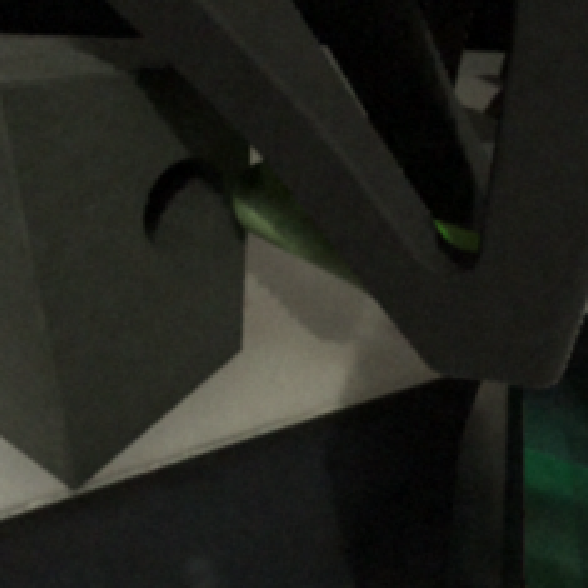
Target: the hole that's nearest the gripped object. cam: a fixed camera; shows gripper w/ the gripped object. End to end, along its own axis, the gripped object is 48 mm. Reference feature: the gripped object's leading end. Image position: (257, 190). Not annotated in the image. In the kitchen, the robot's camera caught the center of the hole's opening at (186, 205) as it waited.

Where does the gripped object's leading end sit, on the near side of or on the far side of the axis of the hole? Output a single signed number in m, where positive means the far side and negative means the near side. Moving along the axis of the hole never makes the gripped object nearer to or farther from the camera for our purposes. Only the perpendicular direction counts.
+0.0094
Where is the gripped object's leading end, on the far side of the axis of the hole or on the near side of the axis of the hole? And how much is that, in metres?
Far side, 0.0094 m
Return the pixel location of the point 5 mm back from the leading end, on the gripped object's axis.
(277, 199)
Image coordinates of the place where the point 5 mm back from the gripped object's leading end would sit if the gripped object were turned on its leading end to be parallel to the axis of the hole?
(281, 199)
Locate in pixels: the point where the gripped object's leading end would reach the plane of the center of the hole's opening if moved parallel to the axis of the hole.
(234, 181)
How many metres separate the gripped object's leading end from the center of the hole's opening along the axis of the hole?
0.0051 m
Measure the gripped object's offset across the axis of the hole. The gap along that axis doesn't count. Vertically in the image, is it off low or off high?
High
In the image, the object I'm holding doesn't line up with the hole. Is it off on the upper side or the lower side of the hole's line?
upper
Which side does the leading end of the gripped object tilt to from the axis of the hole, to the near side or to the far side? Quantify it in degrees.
Far side, 14 degrees
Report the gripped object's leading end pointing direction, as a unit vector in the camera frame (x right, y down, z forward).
[-0.75, -0.35, 0.56]
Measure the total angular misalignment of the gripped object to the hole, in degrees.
14 degrees
